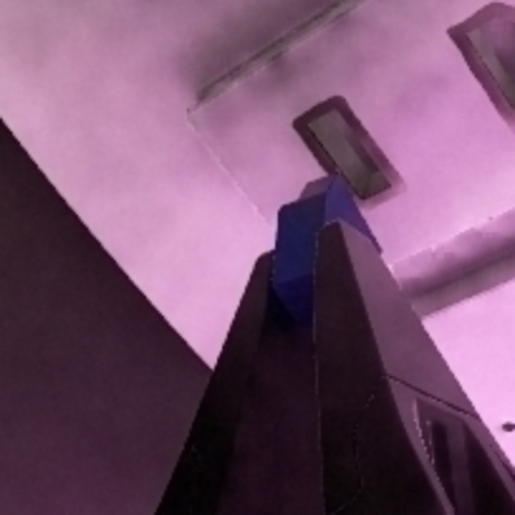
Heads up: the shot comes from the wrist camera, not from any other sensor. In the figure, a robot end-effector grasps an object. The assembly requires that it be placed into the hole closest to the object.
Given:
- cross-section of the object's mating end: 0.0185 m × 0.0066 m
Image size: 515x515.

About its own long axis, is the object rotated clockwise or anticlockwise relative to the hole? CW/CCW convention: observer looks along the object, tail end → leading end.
Clockwise
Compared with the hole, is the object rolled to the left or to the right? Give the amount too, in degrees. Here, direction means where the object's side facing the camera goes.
Right, 7 degrees
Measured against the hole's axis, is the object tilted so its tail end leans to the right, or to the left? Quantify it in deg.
Left, 1 degree
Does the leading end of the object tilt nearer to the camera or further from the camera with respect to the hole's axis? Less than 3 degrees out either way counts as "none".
none
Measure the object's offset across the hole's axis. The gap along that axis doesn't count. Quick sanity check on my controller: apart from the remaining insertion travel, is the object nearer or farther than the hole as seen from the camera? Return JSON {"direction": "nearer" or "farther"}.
{"direction": "farther"}
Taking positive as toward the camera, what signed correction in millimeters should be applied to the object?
+6.3 mm
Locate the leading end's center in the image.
[345, 217]
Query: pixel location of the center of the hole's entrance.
[349, 156]
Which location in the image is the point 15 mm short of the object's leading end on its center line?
[326, 263]
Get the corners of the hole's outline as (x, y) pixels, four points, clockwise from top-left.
[305, 125], [336, 107], [392, 186], [361, 201]
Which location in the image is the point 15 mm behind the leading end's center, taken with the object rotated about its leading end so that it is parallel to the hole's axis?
[327, 264]
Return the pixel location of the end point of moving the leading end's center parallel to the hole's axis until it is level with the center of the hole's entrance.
[356, 188]
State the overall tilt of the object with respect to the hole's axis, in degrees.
1 degree
